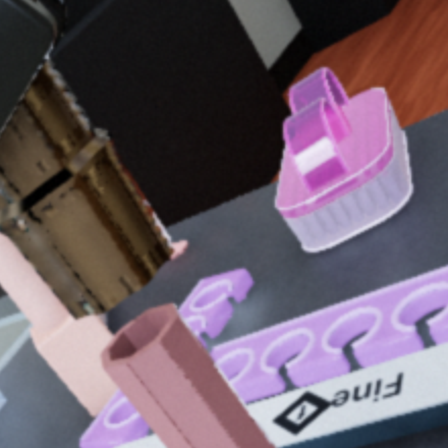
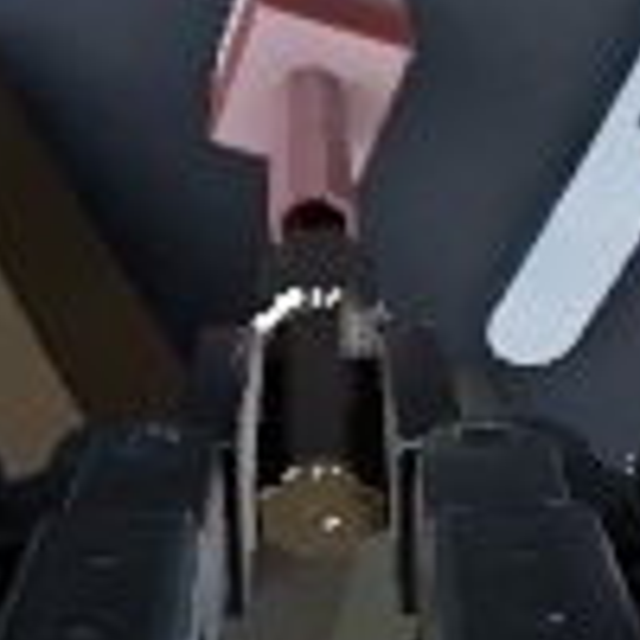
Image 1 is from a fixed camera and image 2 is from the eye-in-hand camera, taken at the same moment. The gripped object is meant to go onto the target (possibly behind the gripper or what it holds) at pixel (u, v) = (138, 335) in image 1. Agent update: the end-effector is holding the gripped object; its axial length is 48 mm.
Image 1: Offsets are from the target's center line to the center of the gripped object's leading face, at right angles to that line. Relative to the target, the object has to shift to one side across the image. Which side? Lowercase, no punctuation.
left
